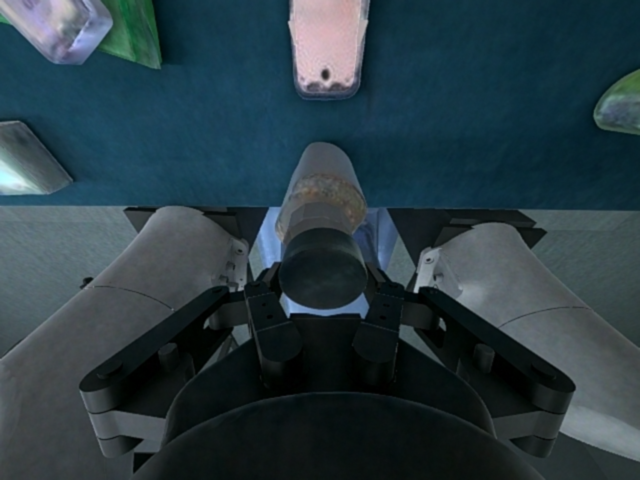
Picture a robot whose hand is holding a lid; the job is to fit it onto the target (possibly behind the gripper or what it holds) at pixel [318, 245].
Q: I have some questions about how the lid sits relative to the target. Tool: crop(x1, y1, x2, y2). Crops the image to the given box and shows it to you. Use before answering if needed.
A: crop(250, 160, 380, 290)
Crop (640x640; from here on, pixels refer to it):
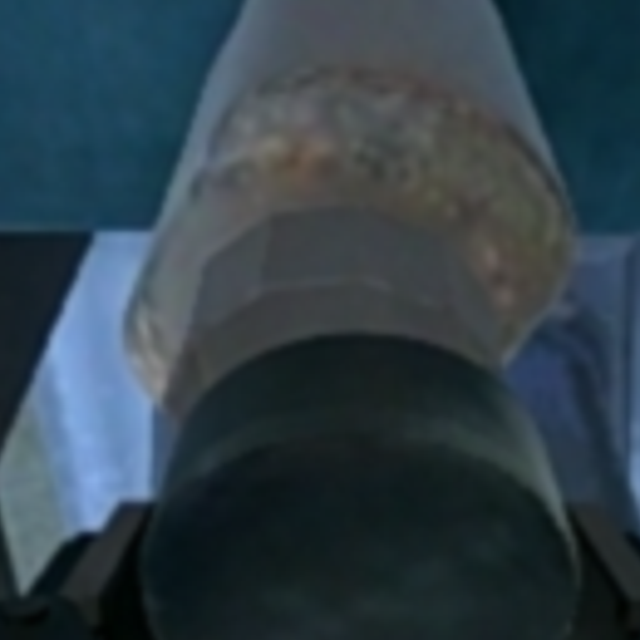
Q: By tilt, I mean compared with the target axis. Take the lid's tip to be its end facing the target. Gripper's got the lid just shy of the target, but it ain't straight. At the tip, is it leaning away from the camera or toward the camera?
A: Away
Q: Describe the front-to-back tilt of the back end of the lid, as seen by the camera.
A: Leaning toward the camera
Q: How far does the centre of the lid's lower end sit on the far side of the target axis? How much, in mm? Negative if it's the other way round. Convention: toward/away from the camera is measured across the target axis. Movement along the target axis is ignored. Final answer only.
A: 10
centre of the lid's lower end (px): (358, 493)
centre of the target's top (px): (337, 420)
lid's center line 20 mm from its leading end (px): (359, 584)
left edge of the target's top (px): (165, 417)
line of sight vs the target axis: 40 degrees
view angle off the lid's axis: 40 degrees
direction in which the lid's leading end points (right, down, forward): [0.01, -0.57, 0.82]
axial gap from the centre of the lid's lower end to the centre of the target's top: 6 mm
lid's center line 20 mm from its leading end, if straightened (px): (358, 592)
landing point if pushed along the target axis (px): (358, 466)
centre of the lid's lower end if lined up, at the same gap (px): (336, 447)
